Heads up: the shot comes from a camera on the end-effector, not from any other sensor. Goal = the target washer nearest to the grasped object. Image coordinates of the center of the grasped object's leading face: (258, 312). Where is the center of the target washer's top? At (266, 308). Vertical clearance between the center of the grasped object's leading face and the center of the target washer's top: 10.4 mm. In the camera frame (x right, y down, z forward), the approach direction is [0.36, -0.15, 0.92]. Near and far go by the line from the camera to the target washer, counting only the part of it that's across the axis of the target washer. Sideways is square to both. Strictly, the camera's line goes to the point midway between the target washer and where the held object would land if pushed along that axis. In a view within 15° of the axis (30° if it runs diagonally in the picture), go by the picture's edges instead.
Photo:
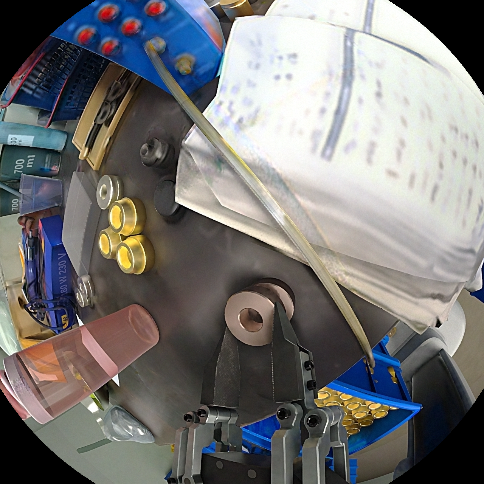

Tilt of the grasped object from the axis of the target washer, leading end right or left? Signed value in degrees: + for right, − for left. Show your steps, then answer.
Leading end at (258, 312)
10 mm back along its center line: (252, 318)
If it were straight, that would be at (254, 319)
The difference has a component of 2.2 px left
At about 1.53 px/mm, that's 2.2 / 1.53 = 1.4 mm
Its back end leans asin(1.4 / 10) = 8° that way, so its leading end points right
Final answer: 8

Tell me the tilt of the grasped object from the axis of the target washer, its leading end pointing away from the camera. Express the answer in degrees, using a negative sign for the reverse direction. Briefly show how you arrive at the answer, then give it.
Leading end at (258, 312)
10 mm back along its center line: (252, 318)
If it were straight, that would be at (254, 319)
The difference has a component of 0.3 px towards the camera
At about 1.24 px/mm, that's 0.3 / 1.24 = 0.2 mm
Its back end leans asin(0.2 / 10) = 1° that way, so its leading end points away from the camera
Final answer: 1

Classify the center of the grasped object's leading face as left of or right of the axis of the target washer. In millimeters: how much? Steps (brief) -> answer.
Leading end at (258, 312), target washer at (266, 308)
Gap along the axis ≈ 10.4 mm
Pushed straight on, it lands at (262, 306)
Its miss has a component of 4.4 px left
Scale that way ≈ 1.35 px/mm
Offset = 4.4 / 1.35 = 3.3 mm
Final answer: 3.3 mm left
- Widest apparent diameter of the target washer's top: 53 px
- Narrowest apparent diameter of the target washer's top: 46 px
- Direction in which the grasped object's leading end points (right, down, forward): [0.47, -0.06, 0.88]
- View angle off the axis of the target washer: 31°
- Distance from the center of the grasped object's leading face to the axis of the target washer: 3.2 mm
